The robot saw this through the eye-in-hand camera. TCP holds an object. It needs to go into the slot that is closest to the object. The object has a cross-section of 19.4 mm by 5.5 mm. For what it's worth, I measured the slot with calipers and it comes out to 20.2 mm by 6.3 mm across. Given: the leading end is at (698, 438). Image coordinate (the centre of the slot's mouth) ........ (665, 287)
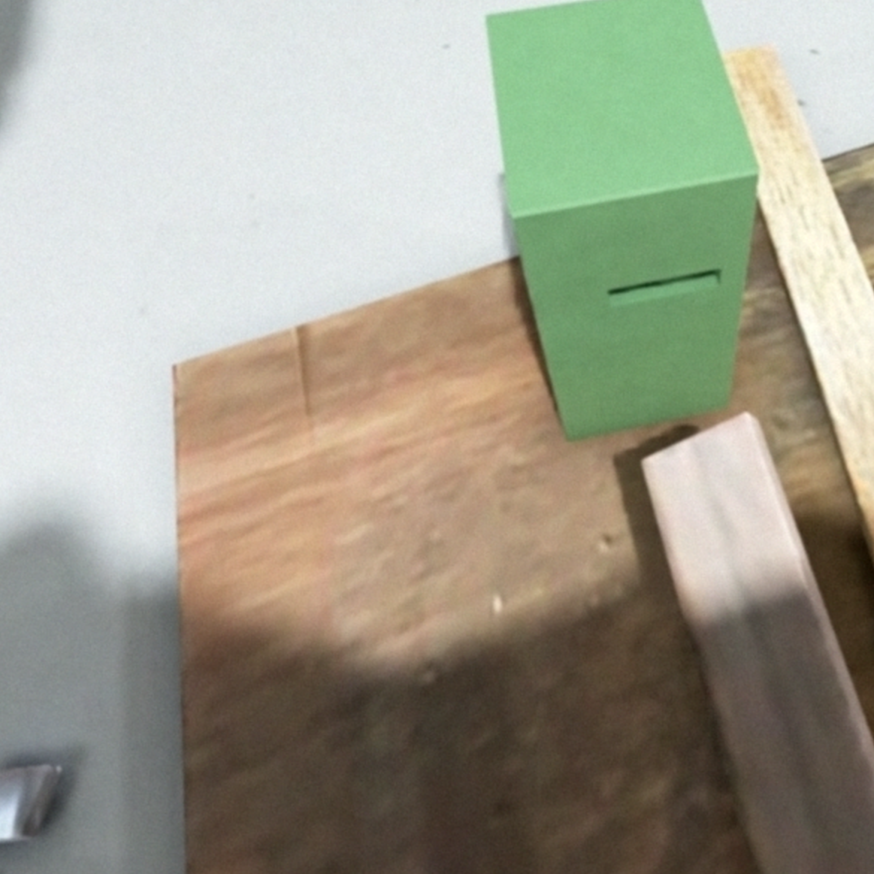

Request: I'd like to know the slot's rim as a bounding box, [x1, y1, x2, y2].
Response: [607, 268, 721, 307]
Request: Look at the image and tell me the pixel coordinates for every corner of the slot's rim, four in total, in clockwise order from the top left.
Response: (607, 290), (721, 268), (719, 285), (609, 307)
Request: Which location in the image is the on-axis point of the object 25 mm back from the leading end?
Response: (751, 605)
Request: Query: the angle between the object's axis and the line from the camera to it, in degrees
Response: 73
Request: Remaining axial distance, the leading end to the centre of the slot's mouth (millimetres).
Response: 26 mm
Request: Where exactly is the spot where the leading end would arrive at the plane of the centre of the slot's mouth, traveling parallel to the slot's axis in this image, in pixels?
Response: (664, 296)
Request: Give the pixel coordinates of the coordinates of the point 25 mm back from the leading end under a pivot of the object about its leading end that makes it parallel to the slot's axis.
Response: (739, 608)
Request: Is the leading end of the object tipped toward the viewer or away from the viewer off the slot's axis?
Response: toward
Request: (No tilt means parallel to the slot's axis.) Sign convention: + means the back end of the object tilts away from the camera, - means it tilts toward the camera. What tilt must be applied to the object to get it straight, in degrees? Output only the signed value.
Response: -2
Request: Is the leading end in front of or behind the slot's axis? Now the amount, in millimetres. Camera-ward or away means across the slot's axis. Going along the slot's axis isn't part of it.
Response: 3 mm behind
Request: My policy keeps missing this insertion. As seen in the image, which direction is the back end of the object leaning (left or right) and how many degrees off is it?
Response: Right, 4 degrees
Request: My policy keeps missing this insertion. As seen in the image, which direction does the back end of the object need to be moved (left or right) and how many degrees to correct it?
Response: Left, 4 degrees
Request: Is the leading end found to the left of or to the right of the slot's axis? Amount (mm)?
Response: 0 mm
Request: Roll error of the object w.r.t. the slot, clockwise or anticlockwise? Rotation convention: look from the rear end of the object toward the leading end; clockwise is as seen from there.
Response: anticlockwise
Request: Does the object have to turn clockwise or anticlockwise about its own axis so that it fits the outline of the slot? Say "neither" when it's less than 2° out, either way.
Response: clockwise
